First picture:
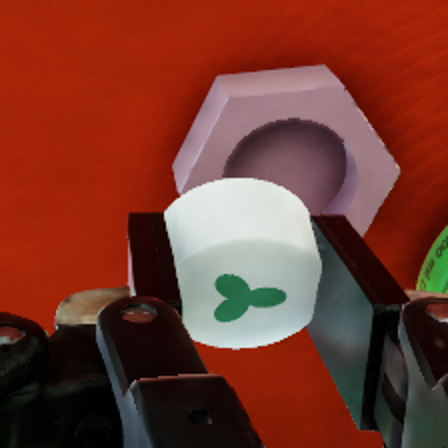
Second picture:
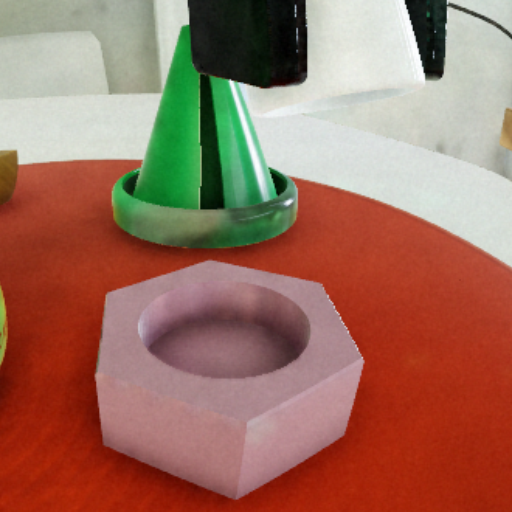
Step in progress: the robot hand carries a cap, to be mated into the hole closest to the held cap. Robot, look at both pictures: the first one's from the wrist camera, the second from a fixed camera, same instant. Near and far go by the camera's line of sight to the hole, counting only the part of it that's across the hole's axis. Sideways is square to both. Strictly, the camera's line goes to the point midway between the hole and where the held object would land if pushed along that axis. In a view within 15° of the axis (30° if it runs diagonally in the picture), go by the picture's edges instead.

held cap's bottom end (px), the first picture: (232, 234)
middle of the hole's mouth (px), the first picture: (289, 182)
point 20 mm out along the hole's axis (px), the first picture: (308, 217)
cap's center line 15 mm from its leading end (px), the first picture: (243, 292)
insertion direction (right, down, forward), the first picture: [0.03, -0.31, 0.95]
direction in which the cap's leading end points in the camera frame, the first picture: [0.01, -0.60, 0.80]
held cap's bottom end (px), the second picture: (339, 102)
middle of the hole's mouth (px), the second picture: (225, 323)
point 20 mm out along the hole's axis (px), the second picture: (228, 222)
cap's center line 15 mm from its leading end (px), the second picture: (318, 16)
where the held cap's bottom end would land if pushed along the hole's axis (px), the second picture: (321, 308)
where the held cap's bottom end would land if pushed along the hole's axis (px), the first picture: (208, 162)
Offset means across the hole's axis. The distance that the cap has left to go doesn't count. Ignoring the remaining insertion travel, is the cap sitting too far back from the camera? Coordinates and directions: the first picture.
No.
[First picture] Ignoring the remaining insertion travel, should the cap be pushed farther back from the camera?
Yes.
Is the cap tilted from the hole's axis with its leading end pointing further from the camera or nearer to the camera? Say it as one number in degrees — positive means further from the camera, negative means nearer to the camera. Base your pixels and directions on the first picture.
-18
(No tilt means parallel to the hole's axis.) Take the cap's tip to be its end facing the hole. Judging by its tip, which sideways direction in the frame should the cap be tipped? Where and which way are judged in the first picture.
Left
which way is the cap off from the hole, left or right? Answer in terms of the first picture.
left
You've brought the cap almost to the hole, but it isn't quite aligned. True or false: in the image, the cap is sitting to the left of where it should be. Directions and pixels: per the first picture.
True
